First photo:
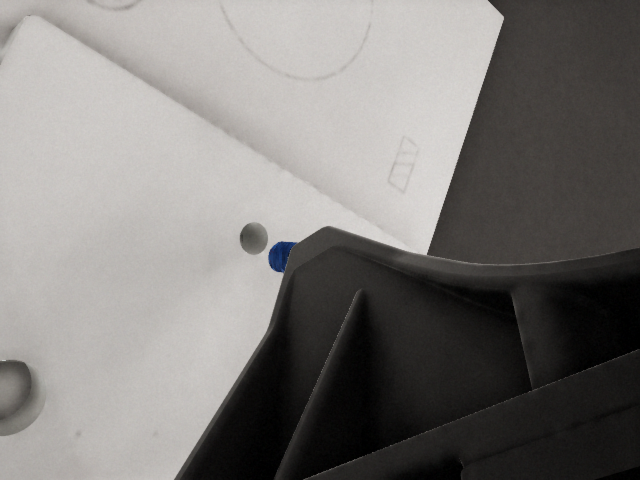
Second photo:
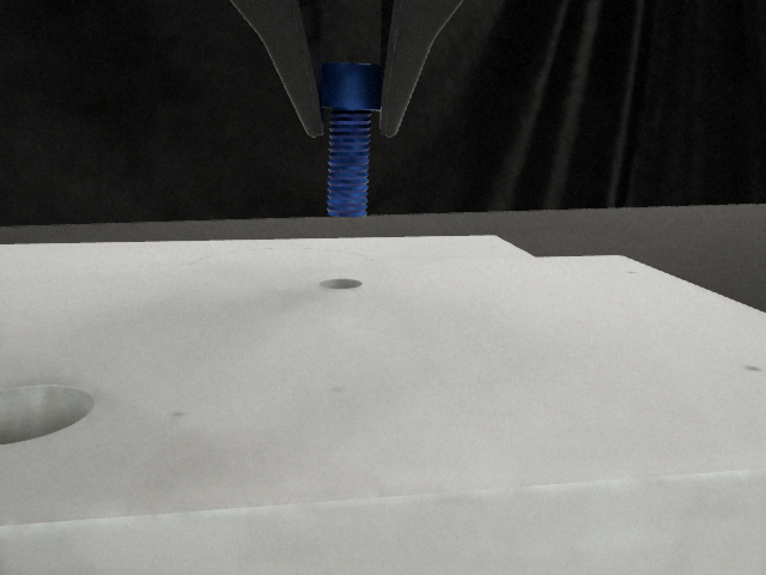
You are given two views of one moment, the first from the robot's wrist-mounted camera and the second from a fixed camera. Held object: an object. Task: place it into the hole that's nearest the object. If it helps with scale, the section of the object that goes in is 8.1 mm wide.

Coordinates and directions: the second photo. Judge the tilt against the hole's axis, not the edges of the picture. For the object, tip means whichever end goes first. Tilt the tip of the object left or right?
Right

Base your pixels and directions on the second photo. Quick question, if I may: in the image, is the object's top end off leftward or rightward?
It is off 3° rightward.

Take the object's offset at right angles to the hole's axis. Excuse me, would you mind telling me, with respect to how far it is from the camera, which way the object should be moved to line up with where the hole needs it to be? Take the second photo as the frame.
Farther from the camera

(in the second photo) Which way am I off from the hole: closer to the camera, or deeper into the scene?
Closer to the camera.

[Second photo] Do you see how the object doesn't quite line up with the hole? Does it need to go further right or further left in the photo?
It needs to go further left.
